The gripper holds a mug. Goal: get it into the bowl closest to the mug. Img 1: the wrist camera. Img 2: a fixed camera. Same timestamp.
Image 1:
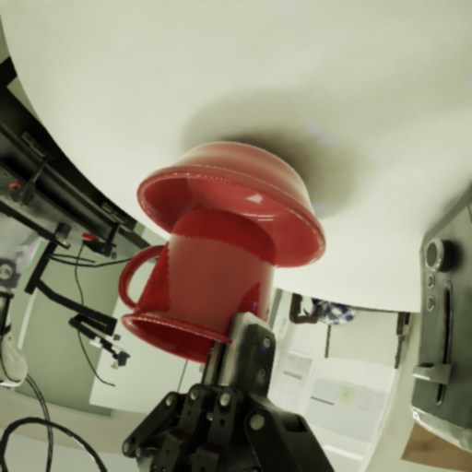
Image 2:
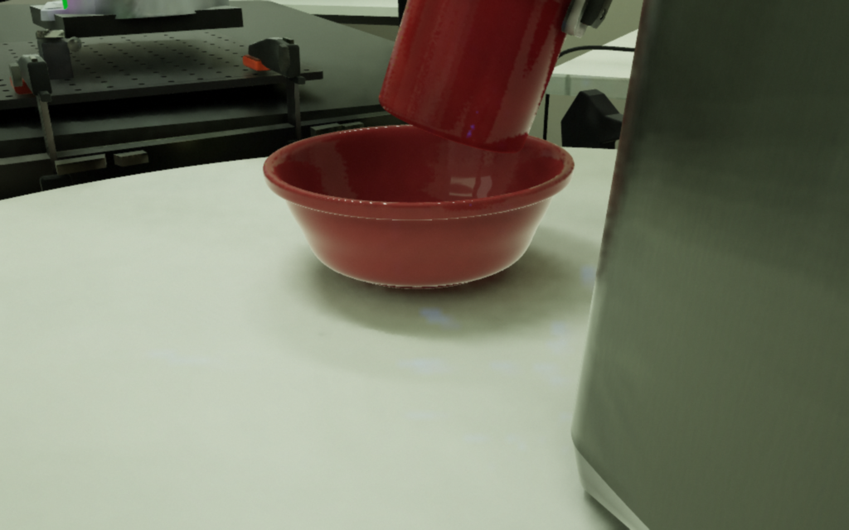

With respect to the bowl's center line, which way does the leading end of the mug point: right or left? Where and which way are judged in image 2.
left

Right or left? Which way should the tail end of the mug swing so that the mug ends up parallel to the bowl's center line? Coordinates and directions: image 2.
left

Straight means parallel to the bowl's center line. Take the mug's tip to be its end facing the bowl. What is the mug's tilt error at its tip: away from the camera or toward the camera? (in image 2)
The tip is off by 3° toward the camera.

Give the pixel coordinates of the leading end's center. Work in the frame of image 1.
[224, 245]

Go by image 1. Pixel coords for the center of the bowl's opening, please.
[226, 234]

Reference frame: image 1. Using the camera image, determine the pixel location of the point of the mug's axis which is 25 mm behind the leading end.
[215, 273]

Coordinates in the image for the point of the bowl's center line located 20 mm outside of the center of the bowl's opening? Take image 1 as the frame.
[219, 256]

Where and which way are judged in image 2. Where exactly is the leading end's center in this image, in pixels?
[449, 127]

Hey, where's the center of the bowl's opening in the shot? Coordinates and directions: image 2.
[418, 156]

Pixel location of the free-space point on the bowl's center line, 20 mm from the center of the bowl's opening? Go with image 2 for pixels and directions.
[418, 119]

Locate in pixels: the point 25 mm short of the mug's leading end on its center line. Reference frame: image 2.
[465, 81]

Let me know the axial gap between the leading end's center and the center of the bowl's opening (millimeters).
15

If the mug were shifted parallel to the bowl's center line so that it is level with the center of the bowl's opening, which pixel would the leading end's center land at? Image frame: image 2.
[449, 155]

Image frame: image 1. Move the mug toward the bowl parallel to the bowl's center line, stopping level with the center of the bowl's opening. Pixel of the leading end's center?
[230, 227]
